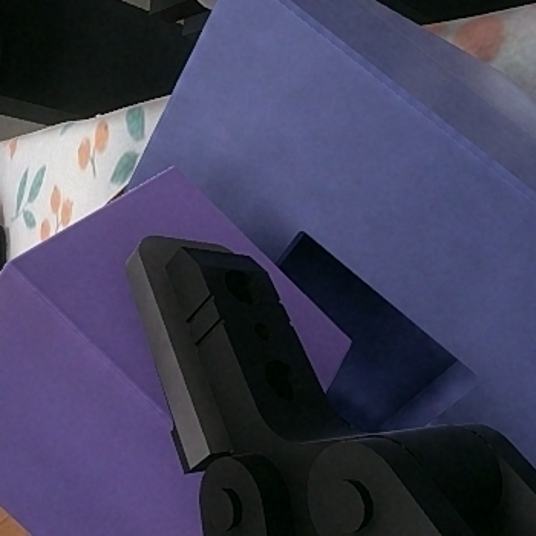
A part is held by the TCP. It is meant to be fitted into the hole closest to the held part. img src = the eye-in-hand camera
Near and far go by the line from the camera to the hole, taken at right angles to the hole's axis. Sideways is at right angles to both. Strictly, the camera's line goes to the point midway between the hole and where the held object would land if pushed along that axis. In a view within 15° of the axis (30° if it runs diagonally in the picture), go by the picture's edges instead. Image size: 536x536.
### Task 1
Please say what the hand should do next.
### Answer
Roll the part 6.3° counterclockwise, as seen from its tail end. Move the part 30.5 mm right and 1.9 mm farther from the camera. Then guide it straight in.
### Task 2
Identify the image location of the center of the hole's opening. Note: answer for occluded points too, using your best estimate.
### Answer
[323, 373]
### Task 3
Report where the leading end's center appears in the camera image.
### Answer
[198, 324]
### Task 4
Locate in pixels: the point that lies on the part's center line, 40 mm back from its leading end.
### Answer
[96, 429]
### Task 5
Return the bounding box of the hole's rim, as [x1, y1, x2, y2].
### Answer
[195, 229, 487, 490]
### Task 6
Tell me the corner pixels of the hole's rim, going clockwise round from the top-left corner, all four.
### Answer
[300, 229], [487, 381], [342, 490], [195, 366]
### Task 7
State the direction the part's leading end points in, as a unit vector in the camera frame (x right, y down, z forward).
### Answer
[0.43, -0.47, 0.78]
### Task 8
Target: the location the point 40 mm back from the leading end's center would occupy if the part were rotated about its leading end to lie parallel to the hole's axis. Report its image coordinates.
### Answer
[93, 427]
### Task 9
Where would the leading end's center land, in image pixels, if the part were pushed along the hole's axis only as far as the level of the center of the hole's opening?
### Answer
[230, 293]
